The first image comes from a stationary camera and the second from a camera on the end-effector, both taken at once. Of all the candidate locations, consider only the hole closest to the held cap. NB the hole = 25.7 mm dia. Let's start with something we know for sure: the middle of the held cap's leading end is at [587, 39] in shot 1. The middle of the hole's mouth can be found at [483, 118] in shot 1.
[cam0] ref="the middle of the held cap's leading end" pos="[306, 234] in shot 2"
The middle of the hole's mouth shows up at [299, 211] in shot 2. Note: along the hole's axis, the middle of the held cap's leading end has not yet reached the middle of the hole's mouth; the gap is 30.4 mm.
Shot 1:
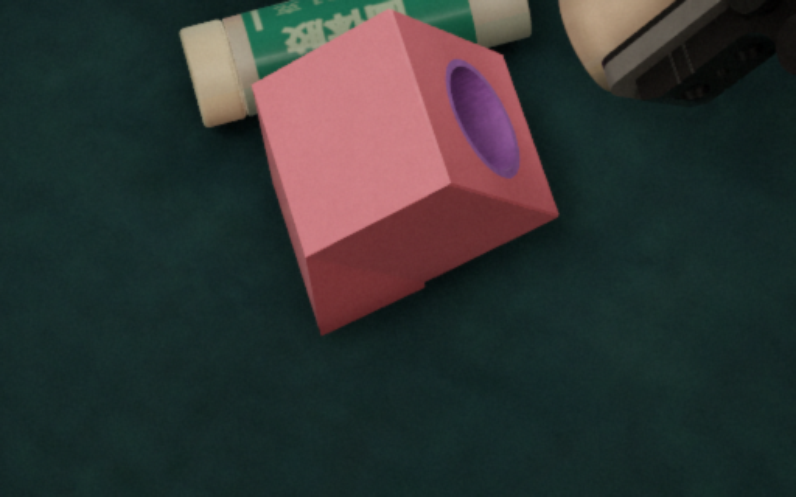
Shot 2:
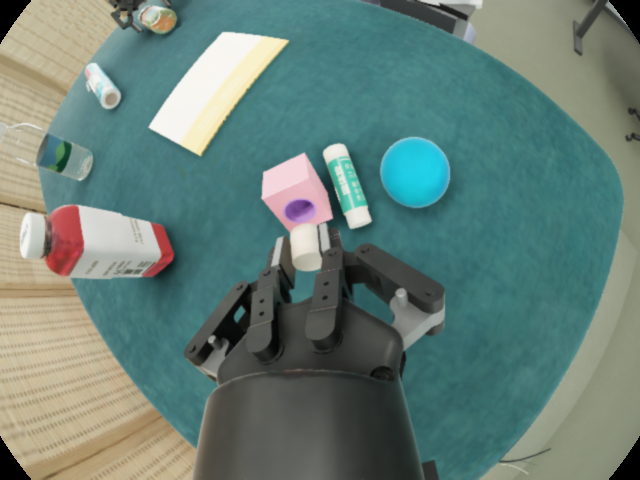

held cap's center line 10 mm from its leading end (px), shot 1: [628, 19]
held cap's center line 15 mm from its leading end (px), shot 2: [308, 250]
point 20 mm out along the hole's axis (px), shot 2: [301, 228]
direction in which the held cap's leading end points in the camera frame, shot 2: [-0.13, -0.78, 0.61]
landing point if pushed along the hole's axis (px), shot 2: [303, 207]
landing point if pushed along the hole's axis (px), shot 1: [472, 99]
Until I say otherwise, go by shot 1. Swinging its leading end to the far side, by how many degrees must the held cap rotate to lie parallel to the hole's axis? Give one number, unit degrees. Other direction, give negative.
2
